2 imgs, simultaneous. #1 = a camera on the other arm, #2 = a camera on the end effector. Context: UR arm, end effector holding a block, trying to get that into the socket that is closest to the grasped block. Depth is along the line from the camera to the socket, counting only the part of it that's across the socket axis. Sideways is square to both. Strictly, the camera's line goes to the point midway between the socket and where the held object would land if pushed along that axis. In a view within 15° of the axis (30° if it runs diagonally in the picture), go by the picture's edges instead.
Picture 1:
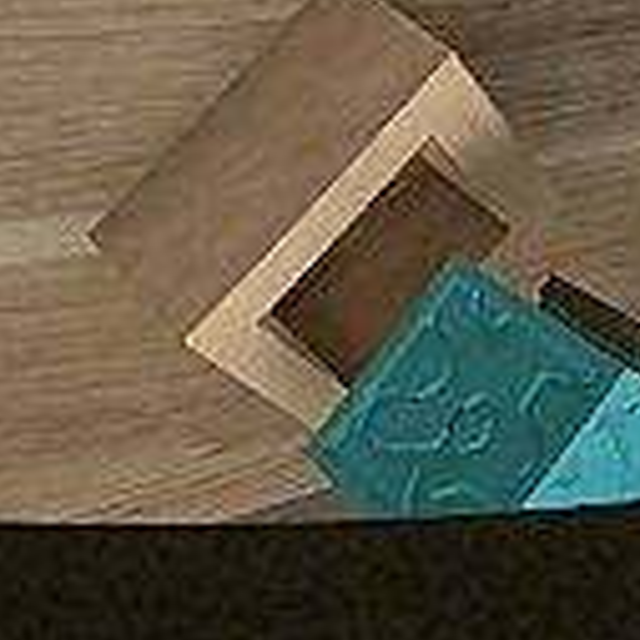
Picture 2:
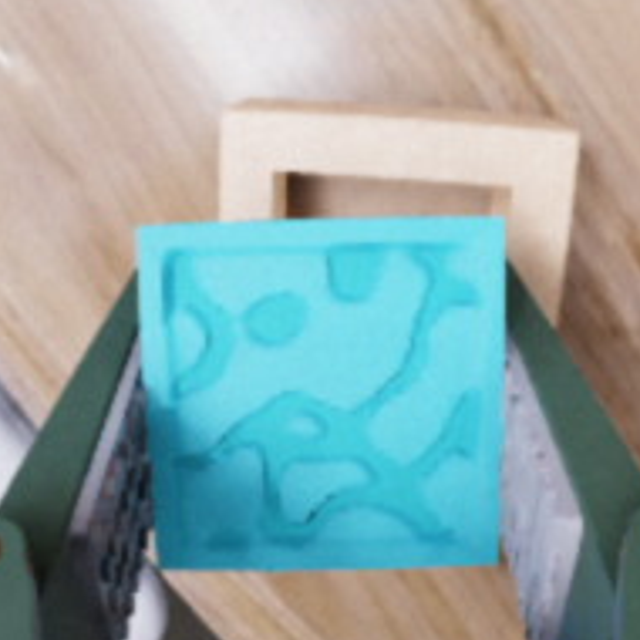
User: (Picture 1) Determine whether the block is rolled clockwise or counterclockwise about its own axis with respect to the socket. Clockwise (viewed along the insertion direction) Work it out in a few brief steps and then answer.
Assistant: Across its leading end, its midline runs from x=370, y=489 to x=517, y=299
Matched to the socket, that would run from x=366, y=486 to x=521, y=302
So it's rolled about 4° counterclockwise
Answer: counterclockwise
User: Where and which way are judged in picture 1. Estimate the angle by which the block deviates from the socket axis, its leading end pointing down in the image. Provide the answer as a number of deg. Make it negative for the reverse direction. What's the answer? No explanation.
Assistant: +3
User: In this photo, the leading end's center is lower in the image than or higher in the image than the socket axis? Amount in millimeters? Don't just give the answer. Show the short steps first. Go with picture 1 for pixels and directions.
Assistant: Leading end at x=444, y=395, socket at x=393, y=273
Gap along the axis ≈ 28.0 mm
Pushed straight in, it lands at x=361, y=318
Its miss has a component of 54.6 px down in the image
Scale that way ≈ 4.61 px/mm
Offset = 54.6 / 4.61 = 11.8 mm
Answer: 11.8 mm lower
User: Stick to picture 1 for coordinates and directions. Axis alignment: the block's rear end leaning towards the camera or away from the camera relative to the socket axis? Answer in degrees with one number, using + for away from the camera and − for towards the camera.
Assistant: -12
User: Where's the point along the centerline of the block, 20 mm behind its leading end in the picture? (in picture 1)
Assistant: x=504, y=442
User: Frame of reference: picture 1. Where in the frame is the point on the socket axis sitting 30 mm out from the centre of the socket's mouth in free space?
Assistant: x=485, y=354
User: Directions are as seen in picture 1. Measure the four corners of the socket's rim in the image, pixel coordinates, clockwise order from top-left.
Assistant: x=431, y=133, x=512, y=228, x=357, y=397, x=255, y=323
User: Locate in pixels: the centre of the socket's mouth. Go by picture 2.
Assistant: x=385, y=293
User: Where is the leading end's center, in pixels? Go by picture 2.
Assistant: x=323, y=346
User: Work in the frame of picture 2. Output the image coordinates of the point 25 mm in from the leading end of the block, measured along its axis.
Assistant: x=323, y=369
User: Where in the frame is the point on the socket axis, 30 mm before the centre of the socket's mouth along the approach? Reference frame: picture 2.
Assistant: x=385, y=339
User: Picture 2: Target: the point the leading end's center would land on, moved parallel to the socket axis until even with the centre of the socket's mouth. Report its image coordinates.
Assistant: x=332, y=302
